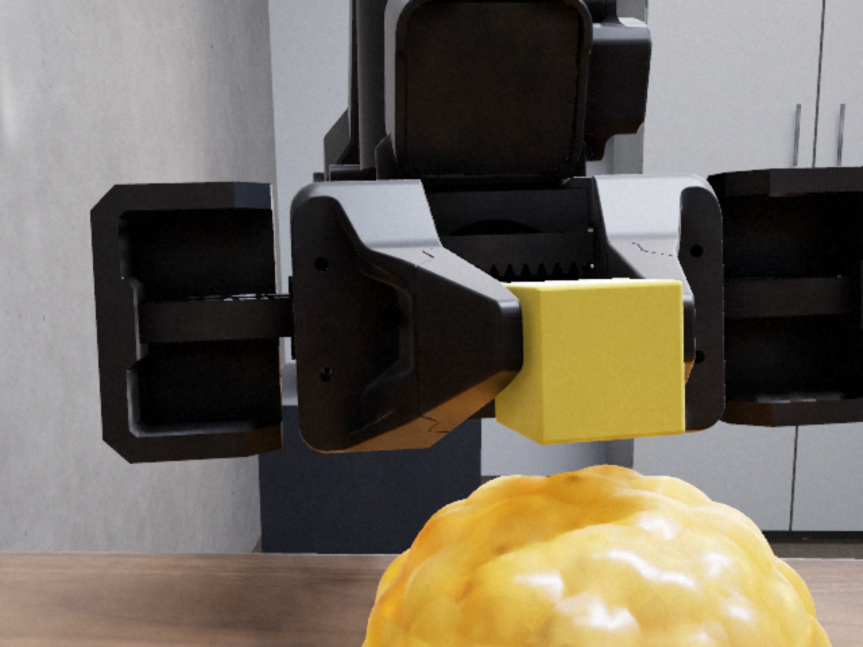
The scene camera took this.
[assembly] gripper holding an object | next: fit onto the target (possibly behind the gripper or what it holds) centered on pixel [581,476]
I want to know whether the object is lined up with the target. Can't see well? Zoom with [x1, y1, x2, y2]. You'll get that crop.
[430, 280, 790, 640]
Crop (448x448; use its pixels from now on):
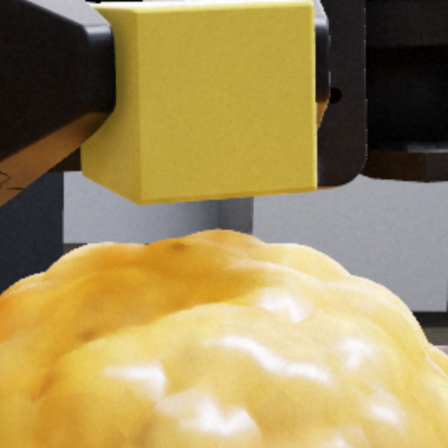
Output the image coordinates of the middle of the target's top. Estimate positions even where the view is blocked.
(188, 243)
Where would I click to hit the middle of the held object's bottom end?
(193, 184)
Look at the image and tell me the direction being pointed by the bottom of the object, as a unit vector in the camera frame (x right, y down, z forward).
[0.03, 1.00, 0.06]
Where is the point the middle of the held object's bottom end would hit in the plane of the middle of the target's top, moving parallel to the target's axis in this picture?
(191, 250)
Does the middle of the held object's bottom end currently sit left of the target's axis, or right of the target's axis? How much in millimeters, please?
0 mm
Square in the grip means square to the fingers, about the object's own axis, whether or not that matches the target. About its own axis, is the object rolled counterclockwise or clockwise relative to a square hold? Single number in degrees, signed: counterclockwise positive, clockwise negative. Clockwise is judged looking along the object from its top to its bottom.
5
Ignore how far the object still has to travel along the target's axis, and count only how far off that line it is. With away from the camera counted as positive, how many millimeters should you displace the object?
3 mm
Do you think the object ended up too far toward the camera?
Yes
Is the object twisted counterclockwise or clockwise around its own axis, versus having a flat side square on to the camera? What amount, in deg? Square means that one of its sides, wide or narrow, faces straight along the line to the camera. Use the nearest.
counterclockwise, 21°
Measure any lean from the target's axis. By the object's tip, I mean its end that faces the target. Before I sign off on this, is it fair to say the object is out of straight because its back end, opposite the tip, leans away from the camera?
Yes
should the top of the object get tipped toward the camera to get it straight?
yes
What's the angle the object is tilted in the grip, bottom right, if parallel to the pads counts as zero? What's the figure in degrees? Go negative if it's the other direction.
0
